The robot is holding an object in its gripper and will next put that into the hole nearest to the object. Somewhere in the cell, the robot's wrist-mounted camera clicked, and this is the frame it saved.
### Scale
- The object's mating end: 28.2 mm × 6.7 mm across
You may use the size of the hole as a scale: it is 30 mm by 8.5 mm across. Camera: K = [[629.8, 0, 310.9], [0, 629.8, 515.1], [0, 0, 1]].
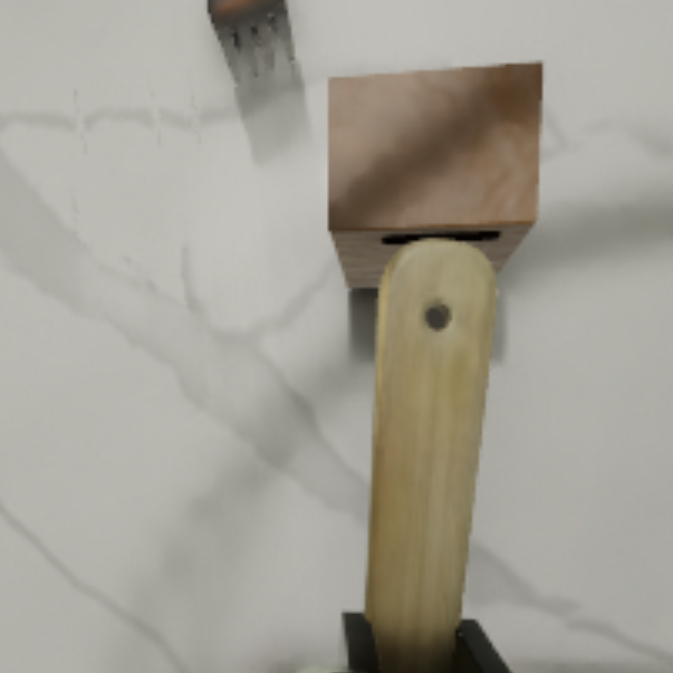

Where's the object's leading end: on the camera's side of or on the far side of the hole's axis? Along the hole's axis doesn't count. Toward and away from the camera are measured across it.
camera's side

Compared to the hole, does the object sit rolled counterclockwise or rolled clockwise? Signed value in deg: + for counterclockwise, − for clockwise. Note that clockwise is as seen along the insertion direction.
-8

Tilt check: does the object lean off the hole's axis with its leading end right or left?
right

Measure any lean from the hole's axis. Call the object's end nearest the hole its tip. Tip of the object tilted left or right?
Right
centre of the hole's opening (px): (440, 237)
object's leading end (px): (442, 240)
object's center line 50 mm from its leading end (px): (423, 451)
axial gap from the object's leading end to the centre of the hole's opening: 3.9 mm
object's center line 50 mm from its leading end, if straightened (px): (437, 452)
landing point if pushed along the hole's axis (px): (442, 223)
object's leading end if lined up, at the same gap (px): (439, 253)
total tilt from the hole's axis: 4 degrees
